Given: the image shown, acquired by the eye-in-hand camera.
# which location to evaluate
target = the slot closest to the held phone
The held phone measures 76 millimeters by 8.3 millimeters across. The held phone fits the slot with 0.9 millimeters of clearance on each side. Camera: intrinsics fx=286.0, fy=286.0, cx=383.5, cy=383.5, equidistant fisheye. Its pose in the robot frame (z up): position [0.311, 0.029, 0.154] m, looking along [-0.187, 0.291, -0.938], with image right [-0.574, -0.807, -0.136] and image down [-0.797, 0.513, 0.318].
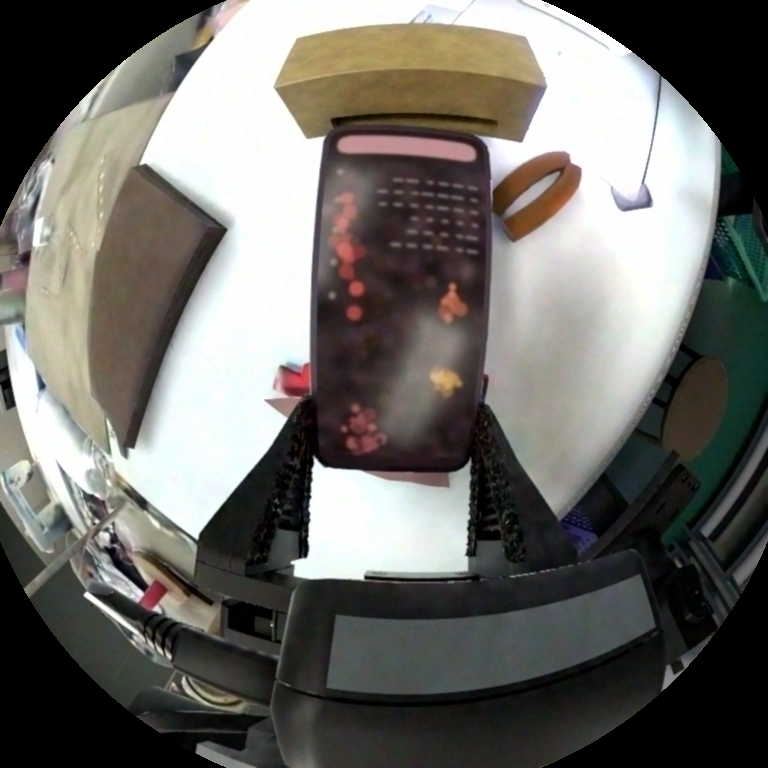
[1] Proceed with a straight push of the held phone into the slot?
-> No. Tilt the held phone's back end 7° closer to the camera, pivoting on its leading end. Twist it 7° counterclockwise, as seen from its back end. Shift the held phone 2.6 mm right and 2.6 mm closer to the camera. Then slide it straight in.

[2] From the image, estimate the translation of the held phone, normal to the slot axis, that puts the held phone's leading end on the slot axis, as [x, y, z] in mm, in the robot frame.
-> [-1.3, -2.5, 2.4]

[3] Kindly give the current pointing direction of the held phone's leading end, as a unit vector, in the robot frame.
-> [0.79, -0.60, -0.08]
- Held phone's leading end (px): (407, 128)
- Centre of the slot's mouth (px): (413, 119)
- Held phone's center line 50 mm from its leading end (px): (404, 220)
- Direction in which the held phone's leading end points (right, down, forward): [0.04, -0.97, -0.25]
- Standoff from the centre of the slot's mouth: 4.4 mm
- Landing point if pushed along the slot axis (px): (407, 122)
